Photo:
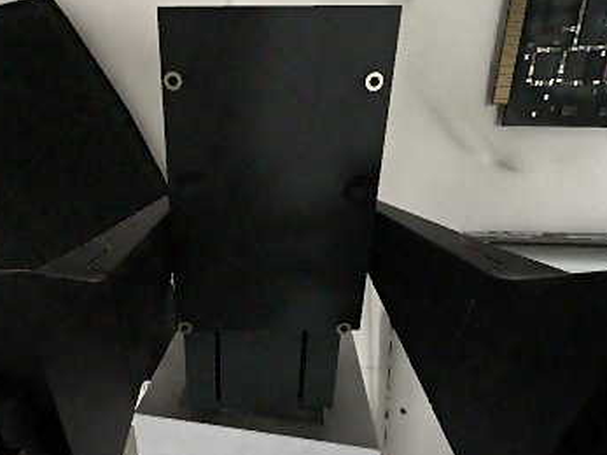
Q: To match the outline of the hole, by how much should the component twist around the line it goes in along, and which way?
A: Clockwise, 12°.

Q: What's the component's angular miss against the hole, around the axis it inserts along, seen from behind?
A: 12 degrees counterclockwise

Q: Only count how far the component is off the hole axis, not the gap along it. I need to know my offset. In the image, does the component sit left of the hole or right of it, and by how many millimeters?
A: Right of it, 2.0 mm

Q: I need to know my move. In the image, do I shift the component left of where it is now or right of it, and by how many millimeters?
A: Left of it, 2.0 mm

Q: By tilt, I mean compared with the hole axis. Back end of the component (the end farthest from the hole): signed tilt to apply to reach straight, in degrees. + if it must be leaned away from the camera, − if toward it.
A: 4°

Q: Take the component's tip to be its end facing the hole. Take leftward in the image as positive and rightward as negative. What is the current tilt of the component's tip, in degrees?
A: 2°

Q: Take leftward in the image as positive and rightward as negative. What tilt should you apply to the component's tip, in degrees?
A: -2°

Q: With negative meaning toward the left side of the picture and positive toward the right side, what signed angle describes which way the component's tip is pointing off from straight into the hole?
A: -2°
